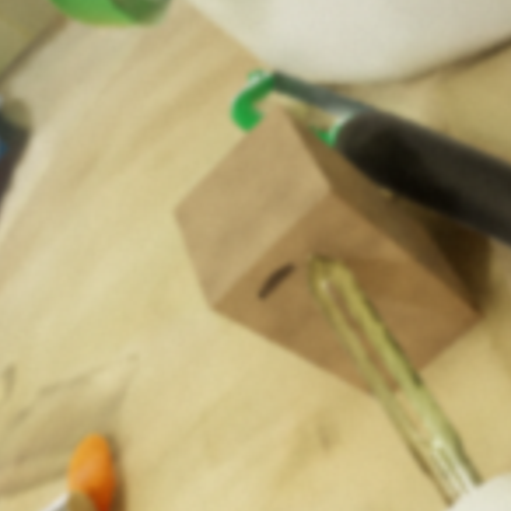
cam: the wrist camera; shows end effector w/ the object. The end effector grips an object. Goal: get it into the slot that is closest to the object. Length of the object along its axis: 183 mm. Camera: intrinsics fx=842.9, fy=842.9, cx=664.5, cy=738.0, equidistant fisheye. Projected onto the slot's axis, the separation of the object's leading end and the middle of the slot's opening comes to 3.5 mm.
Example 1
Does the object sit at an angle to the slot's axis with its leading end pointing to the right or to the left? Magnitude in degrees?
Left, 4°

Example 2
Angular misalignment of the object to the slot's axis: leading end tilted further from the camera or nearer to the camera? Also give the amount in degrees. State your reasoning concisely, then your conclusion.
If it were straight, the object would be seen about 41° from end-on
It's seen about 52° from end-on
Its back end leans 52 - 41 = 11° further from the camera, so its leading end points nearer to the camera
So: Nearer, 11°

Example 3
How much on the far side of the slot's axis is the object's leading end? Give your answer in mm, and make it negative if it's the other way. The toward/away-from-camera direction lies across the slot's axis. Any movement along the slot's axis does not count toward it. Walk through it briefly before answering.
Leading end at (310, 256), slot at (275, 279)
Gap along the axis ≈ 3.5 mm
Pushed straight in, it lands at (305, 247)
Its miss has a component of 14.2 px nearer to the camera
Scale that way ≈ 3.25 px/mm
Offset = 14.2 / 3.25 = 4.4 mm
So: -4.4

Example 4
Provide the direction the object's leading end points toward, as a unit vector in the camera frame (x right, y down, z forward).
[-0.56, -0.83, -0.05]

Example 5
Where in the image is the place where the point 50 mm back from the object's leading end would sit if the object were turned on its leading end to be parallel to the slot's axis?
(392, 409)

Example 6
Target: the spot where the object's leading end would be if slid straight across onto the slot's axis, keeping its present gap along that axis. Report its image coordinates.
(279, 288)

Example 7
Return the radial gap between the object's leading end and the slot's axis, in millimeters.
10.0 mm
